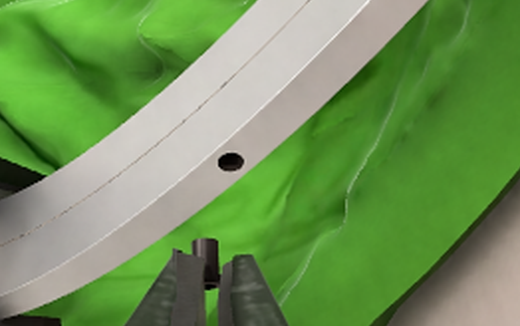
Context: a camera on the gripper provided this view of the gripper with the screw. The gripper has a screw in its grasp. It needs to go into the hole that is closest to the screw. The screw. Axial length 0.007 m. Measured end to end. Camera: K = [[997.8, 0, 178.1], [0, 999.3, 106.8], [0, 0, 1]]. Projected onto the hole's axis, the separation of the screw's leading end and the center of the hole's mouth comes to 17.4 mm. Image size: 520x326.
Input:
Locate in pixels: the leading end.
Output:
(204, 242)
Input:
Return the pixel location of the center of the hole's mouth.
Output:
(230, 162)
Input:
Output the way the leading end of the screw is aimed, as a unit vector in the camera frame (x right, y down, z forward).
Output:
[-0.03, -0.89, 0.46]
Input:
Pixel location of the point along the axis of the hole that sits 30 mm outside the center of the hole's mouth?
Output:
(241, 307)
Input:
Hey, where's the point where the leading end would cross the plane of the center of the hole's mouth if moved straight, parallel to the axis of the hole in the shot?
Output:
(201, 163)
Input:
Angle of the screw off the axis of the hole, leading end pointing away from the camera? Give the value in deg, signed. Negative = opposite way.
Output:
-22
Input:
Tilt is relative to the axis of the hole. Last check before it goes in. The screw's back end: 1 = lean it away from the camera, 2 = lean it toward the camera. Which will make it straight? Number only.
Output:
2
